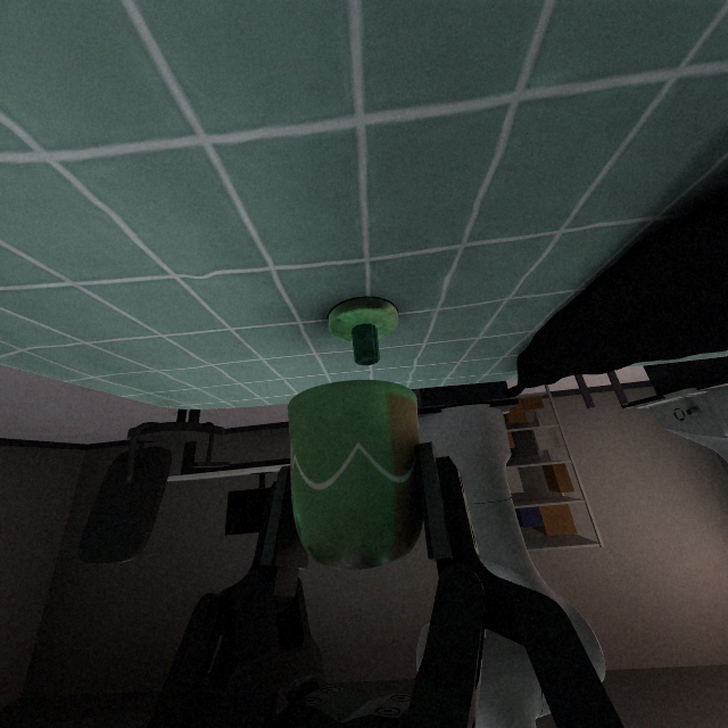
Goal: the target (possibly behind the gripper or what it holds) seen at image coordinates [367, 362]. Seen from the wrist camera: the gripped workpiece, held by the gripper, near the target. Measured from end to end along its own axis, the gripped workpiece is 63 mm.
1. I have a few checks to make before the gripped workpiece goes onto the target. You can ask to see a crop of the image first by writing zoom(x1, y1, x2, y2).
zoom(220, 320, 440, 540)
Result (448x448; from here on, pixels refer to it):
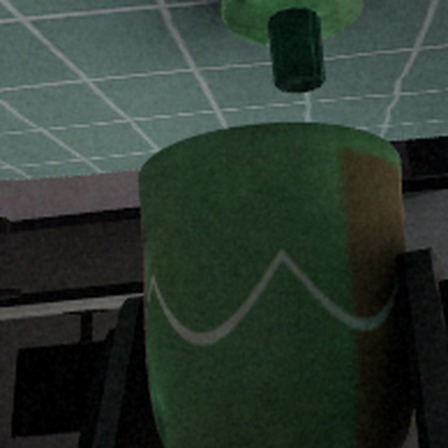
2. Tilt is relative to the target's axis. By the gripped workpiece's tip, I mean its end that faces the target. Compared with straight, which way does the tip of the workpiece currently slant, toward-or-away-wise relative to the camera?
Away from the camera
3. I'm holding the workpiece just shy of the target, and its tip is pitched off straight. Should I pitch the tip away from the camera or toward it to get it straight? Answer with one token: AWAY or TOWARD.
TOWARD
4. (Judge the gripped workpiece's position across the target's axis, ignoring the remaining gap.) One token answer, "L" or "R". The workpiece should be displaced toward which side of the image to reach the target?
R
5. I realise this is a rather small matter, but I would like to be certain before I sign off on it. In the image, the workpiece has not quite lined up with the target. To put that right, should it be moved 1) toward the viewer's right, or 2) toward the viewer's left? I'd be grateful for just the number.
1
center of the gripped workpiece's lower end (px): (270, 172)
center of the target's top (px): (299, 86)
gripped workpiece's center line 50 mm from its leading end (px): (289, 417)
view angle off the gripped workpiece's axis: 71°
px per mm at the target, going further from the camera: 1.4
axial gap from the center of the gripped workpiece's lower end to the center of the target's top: 22.5 mm
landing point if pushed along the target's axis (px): (263, 84)
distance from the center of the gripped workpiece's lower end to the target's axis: 9.7 mm
